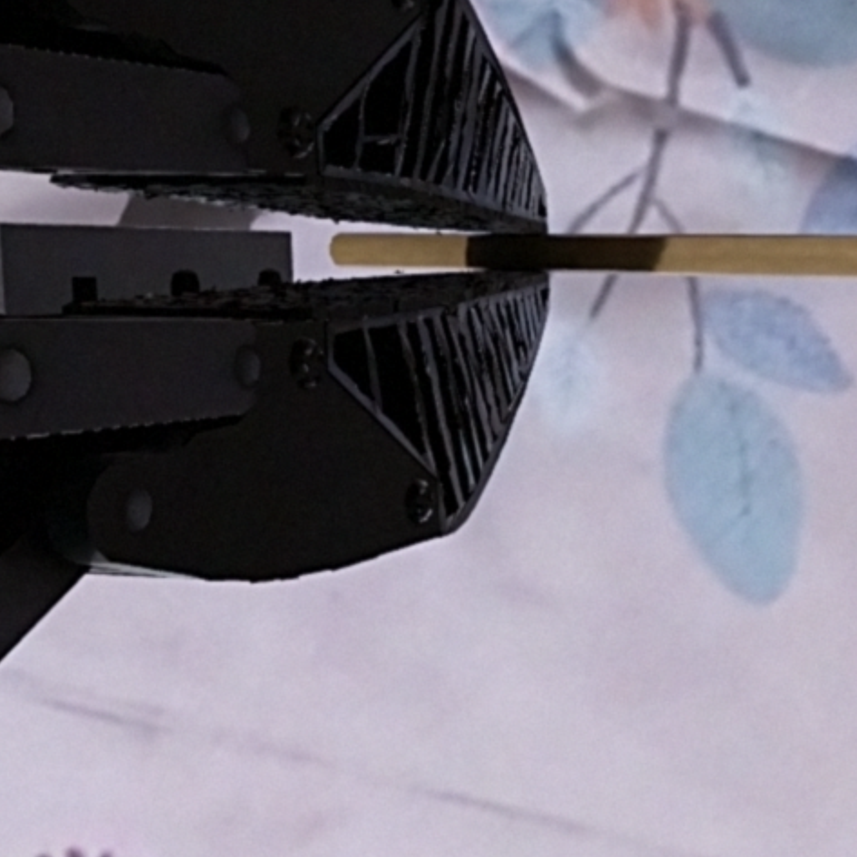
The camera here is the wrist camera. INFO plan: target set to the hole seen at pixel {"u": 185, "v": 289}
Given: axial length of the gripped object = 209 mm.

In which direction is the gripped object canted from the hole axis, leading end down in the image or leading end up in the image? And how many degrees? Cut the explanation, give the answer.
0°

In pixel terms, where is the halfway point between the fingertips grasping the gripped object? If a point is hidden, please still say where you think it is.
[517, 252]

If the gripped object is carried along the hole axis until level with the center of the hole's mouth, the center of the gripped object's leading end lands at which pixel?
[152, 247]

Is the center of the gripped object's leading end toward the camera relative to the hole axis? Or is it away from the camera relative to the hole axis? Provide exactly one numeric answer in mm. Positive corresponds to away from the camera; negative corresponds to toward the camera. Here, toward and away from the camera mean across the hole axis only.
-6.5

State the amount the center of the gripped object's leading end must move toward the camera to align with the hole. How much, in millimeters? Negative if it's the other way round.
-6.5

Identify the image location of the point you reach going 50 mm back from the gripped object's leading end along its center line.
[645, 254]

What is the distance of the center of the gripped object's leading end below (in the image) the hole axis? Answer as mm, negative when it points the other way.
-6.3

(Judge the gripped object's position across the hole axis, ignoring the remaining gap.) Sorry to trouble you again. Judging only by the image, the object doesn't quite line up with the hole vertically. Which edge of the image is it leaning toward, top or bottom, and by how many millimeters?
Top, 6.3 mm

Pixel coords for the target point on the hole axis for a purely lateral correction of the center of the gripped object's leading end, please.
[366, 293]

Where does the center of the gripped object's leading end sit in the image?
[338, 250]

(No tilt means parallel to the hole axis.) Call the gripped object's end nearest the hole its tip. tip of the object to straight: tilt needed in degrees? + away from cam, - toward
-5°

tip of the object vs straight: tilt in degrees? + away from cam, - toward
+5°

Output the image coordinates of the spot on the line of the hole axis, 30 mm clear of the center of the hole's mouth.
[360, 293]
